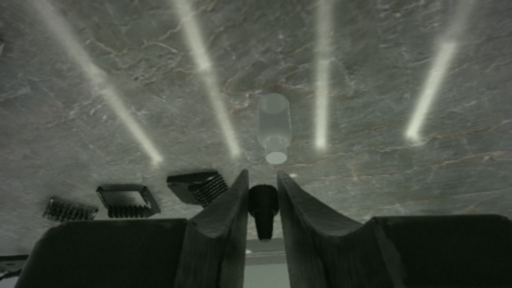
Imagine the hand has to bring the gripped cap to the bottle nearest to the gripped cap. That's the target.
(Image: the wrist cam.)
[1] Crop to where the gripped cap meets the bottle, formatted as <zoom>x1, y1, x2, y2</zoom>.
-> <zoom>180, 120, 320, 260</zoom>
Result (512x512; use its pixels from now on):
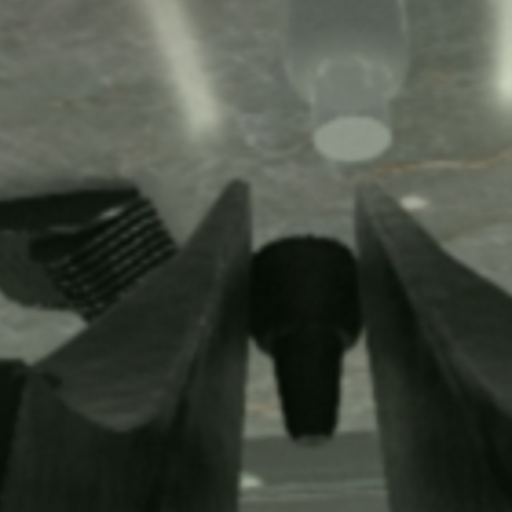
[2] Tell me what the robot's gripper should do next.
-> Move the gripped cap 8 mm right and 3 mm towards the camera. Then guide it straight on.
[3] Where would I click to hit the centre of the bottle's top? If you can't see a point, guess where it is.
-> (352, 139)
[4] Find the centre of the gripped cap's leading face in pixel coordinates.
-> (302, 262)
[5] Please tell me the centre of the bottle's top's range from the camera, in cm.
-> 15.4 cm
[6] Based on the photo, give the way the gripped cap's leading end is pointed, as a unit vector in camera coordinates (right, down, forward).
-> [-0.03, -0.77, 0.64]
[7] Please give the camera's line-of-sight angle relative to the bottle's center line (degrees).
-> 54.4°
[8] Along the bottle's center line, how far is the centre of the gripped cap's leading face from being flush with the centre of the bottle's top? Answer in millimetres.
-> 19 mm
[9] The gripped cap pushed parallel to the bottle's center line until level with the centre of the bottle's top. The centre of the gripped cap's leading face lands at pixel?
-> (300, 153)
